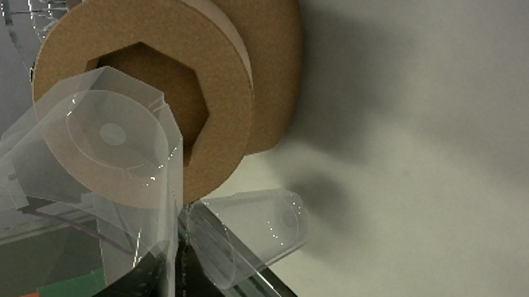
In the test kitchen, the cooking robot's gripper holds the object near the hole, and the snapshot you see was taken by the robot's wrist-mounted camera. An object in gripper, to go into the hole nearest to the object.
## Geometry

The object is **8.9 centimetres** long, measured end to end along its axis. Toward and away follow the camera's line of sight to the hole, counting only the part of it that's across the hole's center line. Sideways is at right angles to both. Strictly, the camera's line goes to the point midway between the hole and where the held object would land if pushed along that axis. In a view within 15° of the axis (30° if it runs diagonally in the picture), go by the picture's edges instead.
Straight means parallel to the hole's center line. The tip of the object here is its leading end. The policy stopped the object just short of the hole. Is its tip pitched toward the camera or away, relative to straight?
Its tip is pitched toward the camera.

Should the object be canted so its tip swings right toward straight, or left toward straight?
Right

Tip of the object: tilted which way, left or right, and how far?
5.6° to the left

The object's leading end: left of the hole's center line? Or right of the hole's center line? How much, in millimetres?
Left, 8.3 mm

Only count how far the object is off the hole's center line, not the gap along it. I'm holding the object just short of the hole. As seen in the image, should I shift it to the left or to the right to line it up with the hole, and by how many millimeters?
To the right, 8.3 mm

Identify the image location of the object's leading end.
(114, 130)

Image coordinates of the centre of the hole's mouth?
(141, 116)

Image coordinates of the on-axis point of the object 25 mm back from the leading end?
(101, 162)

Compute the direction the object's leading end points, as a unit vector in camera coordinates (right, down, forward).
[0.11, -0.72, 0.68]

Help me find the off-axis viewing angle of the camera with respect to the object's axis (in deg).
38.3°

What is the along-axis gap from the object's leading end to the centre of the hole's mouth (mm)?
21.9 mm

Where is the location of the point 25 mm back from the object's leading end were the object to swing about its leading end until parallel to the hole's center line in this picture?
(100, 152)

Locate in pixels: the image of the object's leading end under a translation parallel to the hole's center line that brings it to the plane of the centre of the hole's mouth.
(125, 113)
